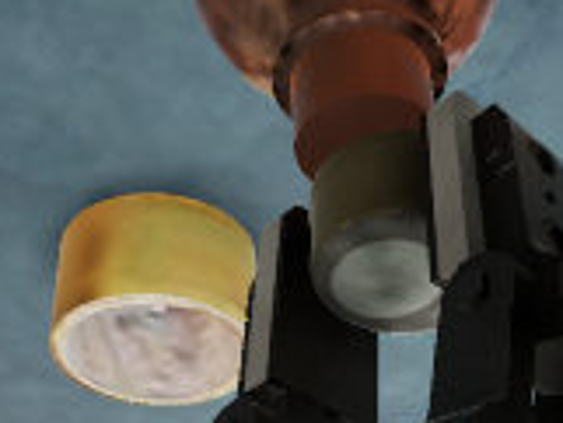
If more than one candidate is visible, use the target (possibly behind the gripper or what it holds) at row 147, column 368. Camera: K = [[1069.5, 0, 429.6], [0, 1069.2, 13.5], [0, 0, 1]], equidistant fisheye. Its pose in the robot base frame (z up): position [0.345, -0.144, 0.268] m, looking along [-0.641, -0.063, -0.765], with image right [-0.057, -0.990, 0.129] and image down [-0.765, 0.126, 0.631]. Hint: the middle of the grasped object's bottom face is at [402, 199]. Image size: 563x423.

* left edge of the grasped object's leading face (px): [310, 205]
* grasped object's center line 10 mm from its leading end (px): [403, 242]
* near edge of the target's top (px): [360, 94]
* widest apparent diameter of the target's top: 147 px
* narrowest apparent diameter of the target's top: 101 px
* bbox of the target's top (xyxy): [294, 93, 441, 195]
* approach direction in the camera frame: [-0.13, -0.63, 0.76]
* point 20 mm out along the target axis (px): [379, 239]
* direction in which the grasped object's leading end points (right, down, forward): [-0.04, -0.56, 0.83]
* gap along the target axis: 8 mm
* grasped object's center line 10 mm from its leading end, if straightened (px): [409, 245]
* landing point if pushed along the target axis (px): [396, 163]
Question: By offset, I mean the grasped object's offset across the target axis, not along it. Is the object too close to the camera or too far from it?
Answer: Too far
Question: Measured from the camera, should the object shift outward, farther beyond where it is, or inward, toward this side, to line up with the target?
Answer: Inward
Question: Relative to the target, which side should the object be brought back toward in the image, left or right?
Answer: Left
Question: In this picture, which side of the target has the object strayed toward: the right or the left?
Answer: It has strayed toward the right.
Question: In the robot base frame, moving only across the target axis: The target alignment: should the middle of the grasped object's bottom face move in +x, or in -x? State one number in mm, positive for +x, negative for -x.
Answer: +5
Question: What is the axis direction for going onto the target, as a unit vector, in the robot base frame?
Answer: [0.00, 0.00, -1.00]
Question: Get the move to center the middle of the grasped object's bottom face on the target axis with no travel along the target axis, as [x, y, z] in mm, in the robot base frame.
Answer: [5.0, 4.5, 0.0]
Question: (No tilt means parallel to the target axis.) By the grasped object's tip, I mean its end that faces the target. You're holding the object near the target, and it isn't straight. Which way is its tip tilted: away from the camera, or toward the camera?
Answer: away
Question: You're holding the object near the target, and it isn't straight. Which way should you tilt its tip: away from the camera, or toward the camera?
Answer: toward
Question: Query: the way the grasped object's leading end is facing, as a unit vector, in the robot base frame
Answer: [-0.10, -0.08, -0.99]
